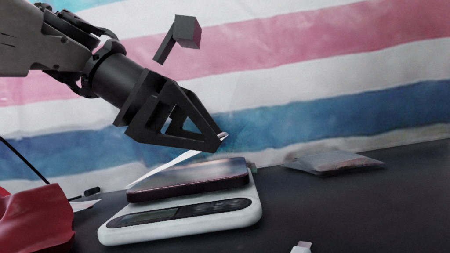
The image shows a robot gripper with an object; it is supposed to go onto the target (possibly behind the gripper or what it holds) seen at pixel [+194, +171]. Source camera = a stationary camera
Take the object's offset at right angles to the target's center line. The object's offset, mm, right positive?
-10.9 mm
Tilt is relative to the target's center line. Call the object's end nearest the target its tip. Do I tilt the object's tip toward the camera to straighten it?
No.
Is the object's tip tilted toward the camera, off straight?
Yes.
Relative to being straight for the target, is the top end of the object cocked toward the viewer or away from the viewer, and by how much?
Away from the viewer, 3°
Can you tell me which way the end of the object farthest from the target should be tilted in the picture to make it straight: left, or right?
Right
